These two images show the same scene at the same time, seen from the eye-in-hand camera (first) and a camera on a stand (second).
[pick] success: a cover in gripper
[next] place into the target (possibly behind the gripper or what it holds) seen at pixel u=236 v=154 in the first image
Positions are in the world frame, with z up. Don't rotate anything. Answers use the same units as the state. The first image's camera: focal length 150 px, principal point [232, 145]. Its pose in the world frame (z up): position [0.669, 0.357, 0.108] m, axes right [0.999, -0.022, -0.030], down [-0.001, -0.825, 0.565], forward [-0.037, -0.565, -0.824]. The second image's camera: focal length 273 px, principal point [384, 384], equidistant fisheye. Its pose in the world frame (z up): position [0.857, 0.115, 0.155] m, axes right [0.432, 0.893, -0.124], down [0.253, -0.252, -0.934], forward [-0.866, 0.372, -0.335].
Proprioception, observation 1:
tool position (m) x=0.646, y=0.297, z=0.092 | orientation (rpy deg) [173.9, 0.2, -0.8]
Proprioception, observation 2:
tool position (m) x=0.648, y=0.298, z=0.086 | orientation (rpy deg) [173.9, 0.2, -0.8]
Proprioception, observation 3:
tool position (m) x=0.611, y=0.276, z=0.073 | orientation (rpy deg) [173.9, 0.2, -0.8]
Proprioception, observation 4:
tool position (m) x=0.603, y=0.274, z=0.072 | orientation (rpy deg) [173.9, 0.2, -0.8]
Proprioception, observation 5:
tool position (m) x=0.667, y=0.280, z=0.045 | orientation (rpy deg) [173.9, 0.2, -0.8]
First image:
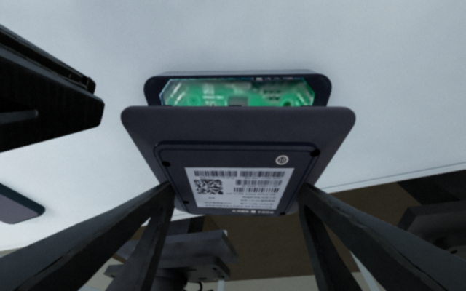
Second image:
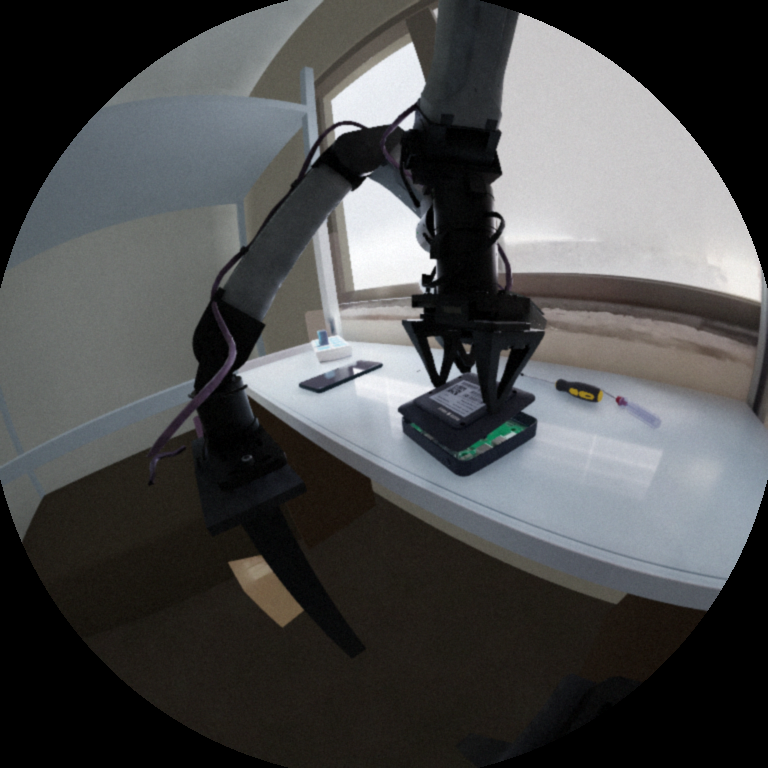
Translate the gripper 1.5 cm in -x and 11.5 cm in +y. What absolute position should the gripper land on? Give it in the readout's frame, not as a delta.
x=0.652, y=0.395, z=0.045
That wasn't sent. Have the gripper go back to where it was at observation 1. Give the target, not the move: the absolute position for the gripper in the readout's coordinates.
x=0.646, y=0.297, z=0.092
